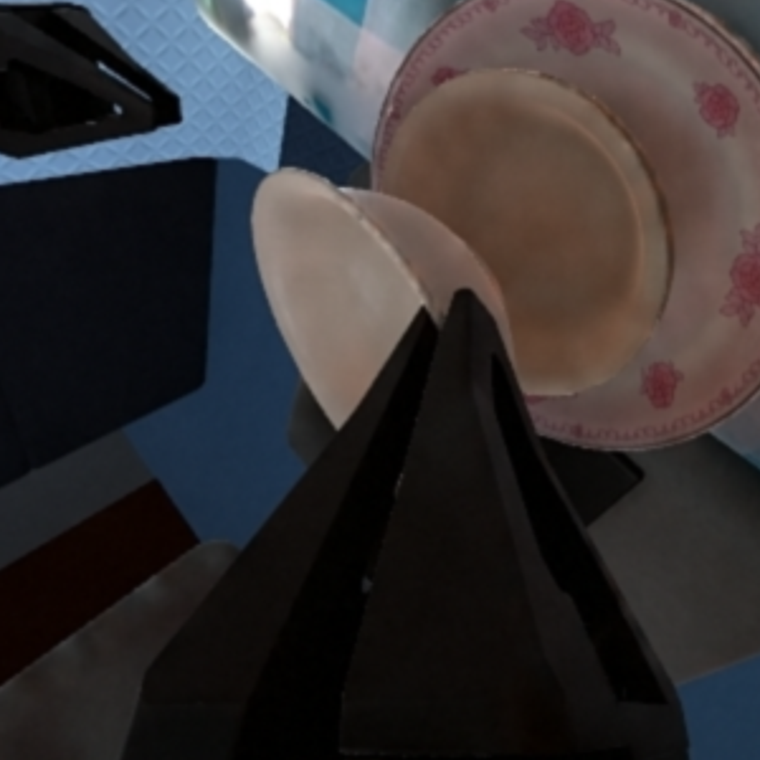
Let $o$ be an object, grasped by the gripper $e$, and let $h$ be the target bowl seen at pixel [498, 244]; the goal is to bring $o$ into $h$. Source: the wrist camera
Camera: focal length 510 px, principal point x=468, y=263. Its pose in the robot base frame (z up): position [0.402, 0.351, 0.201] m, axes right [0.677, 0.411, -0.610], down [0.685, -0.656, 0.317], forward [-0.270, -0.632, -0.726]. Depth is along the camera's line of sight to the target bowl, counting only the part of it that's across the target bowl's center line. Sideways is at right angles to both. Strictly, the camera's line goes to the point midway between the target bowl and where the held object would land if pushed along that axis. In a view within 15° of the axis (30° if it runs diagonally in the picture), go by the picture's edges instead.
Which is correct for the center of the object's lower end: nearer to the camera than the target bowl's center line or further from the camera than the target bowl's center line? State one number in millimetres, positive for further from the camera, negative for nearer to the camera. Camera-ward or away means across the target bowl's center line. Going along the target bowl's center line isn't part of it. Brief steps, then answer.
Leading end at x=456, y=294, target bowl at x=498, y=244
Gap along the axis ≈ 14.1 mm
Pushed straight in, it lands at x=480, y=280
Its miss has a component of 33.0 px further from the camera
Scale that way ≈ 2.11 px/mm
Offset = 33.0 / 2.11 = 15.6 mm
Answer: 15.6

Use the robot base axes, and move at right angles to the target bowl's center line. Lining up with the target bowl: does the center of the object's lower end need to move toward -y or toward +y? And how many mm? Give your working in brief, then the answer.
Move toward the bottom of the picture ≈ -8.2 mm, along [0.93, -0.37, 0.00]
Move further from the camera ≈ -15.6 mm, along [-0.37, -0.93, 0.00]
y: -8.2 × -0.37 + -15.6 × -0.93 = 17.5 mm
Answer: +y, 17.5 mm

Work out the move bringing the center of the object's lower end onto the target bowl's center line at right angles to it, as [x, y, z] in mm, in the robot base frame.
[-1.9, 17.6, 0.0]

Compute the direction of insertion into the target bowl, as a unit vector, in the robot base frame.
[0.00, 0.00, -1.00]

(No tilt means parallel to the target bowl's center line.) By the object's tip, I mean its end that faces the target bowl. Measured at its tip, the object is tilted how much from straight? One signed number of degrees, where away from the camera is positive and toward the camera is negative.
-11°

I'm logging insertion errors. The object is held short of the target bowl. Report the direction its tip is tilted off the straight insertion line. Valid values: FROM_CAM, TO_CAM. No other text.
TO_CAM
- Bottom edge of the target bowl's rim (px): x=573, y=381
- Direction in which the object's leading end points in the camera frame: [0.71, -0.40, 0.58]
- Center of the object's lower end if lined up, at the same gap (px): x=473, y=257
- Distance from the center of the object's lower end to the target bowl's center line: 17.7 mm
